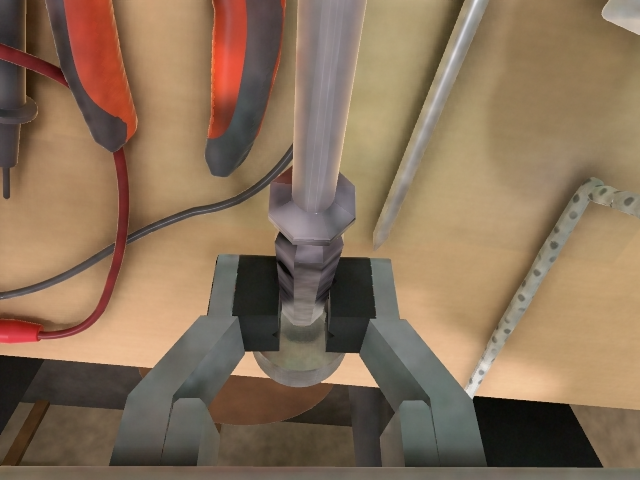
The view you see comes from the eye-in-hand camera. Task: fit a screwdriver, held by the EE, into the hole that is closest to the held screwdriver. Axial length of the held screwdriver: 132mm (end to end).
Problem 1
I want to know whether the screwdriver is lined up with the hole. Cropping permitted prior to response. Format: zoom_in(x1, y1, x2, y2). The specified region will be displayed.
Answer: zoom_in(210, 210, 360, 360)
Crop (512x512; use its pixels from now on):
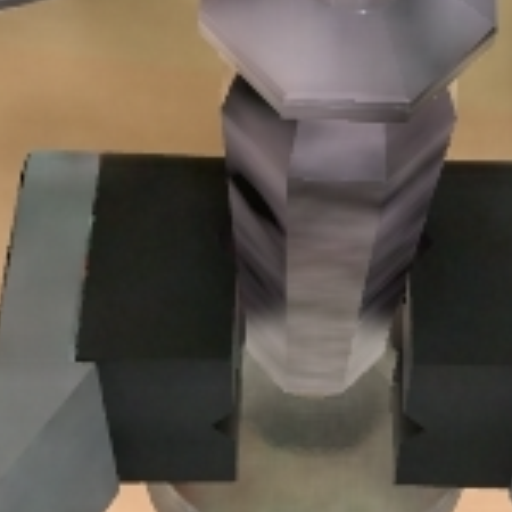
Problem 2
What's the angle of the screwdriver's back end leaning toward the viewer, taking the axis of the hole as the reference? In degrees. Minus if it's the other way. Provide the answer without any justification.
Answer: 8
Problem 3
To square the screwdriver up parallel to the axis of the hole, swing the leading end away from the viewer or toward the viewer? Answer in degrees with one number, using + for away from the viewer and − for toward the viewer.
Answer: -8
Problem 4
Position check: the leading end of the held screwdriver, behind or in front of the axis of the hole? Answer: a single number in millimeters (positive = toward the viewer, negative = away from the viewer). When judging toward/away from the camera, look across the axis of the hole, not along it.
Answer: -0.4
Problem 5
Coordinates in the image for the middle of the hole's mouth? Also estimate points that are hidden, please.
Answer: [313, 358]
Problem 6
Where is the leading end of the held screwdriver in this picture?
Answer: [314, 341]
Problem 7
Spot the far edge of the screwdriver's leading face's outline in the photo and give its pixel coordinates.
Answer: [319, 285]
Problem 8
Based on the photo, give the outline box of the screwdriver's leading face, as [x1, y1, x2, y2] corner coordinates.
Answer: [256, 285, 371, 399]
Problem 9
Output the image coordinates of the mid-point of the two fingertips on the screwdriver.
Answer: [322, 190]
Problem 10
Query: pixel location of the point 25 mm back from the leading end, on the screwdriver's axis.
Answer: [321, 267]
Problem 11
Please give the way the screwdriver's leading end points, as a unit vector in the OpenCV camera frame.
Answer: [-0.06, 0.36, 0.93]
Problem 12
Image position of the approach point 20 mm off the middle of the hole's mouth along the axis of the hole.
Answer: [322, 271]
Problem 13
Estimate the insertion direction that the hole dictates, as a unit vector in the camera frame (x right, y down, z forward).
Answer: [-0.07, 0.48, 0.87]
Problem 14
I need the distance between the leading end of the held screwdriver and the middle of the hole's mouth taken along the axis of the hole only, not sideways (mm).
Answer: 3.3
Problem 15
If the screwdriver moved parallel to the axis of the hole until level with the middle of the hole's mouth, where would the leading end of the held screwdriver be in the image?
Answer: [312, 354]
